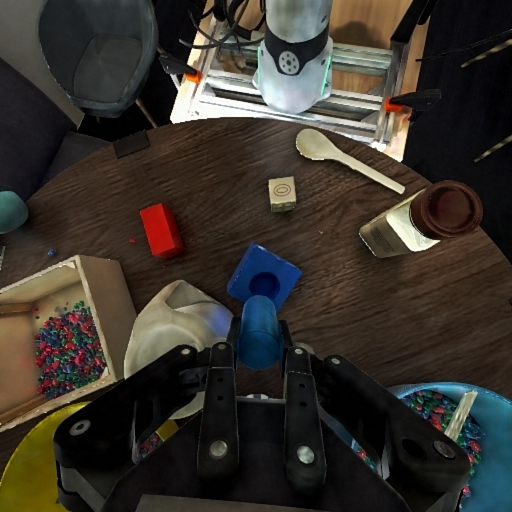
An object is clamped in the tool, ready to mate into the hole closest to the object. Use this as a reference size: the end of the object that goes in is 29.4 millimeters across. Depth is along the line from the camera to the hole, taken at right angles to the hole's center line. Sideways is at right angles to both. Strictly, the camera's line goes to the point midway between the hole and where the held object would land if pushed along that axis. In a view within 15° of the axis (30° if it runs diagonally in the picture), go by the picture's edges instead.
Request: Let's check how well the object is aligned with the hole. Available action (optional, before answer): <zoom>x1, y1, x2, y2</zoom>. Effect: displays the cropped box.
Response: <zoom>200, 230, 320, 350</zoom>
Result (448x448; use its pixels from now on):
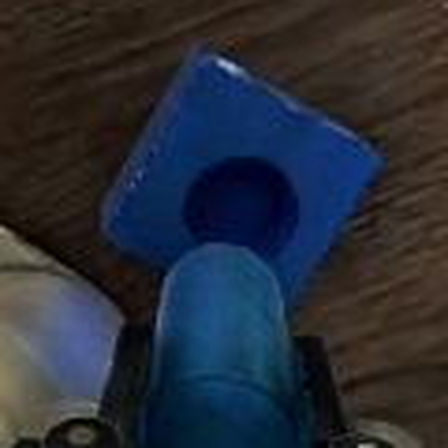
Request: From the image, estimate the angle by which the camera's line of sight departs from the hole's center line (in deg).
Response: 21°
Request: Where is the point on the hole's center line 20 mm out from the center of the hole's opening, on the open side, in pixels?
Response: [253, 241]
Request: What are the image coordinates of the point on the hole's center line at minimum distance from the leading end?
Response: [255, 244]
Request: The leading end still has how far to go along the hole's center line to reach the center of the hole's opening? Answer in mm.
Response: Unclear from this far: probably 15 to 38 mm. A closer look would settle it.
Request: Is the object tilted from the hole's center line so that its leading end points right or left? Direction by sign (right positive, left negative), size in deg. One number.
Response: 8
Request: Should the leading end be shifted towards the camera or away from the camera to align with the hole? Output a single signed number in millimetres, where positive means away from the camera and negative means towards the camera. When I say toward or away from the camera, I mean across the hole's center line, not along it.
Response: -9.9
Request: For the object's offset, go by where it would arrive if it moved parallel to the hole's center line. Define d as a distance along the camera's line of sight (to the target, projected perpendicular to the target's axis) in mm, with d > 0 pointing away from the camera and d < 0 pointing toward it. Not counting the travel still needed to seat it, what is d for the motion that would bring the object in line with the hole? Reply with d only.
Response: -9.9
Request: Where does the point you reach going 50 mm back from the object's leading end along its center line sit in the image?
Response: [218, 419]
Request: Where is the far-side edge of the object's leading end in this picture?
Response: [241, 349]
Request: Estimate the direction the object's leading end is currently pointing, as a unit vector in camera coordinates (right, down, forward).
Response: [0.03, -0.21, 0.98]
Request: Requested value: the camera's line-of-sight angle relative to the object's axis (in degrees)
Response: 26°
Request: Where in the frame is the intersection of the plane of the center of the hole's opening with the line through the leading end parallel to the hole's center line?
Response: [210, 263]
